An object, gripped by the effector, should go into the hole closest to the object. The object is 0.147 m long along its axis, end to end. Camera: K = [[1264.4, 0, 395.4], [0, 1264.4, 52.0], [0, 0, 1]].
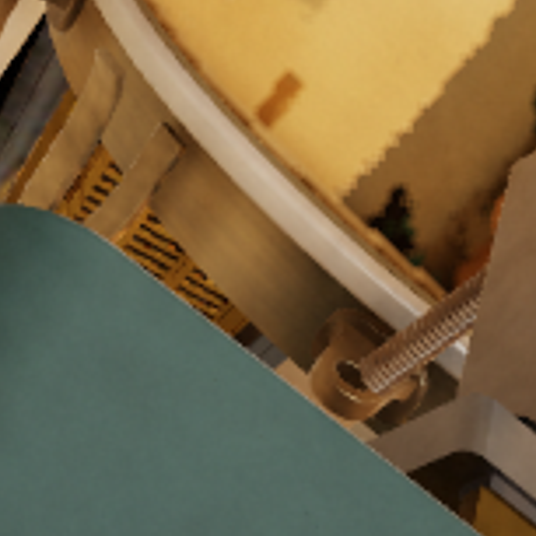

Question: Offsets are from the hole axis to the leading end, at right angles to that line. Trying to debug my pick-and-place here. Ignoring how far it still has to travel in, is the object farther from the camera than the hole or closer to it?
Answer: Closer

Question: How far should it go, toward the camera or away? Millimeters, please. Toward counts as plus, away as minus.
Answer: -9.7 mm

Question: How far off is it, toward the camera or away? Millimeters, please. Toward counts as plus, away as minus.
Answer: +9.7 mm

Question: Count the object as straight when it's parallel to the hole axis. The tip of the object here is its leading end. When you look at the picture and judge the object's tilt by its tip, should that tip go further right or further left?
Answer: The tip should go further right.
